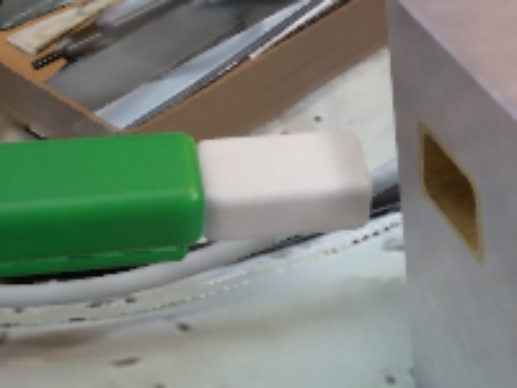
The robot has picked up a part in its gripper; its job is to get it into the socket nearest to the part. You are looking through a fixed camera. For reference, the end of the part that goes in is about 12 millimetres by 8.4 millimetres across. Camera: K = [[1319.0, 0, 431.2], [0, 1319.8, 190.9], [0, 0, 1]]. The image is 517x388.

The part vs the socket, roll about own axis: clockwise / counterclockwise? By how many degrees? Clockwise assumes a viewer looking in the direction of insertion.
clockwise, 7 deg
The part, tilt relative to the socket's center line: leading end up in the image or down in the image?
down
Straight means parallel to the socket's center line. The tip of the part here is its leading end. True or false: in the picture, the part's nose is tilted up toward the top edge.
False
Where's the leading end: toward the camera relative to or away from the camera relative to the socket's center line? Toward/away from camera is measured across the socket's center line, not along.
toward
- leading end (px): (364, 178)
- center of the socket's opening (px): (449, 189)
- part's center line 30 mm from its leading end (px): (69, 201)
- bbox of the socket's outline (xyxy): [423, 134, 477, 251]
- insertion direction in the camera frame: [0.89, -0.32, 0.33]
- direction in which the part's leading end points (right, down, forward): [0.97, -0.08, 0.25]
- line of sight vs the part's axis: 79 deg
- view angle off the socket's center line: 70 deg
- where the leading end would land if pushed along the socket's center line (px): (446, 150)
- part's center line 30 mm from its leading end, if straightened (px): (86, 274)
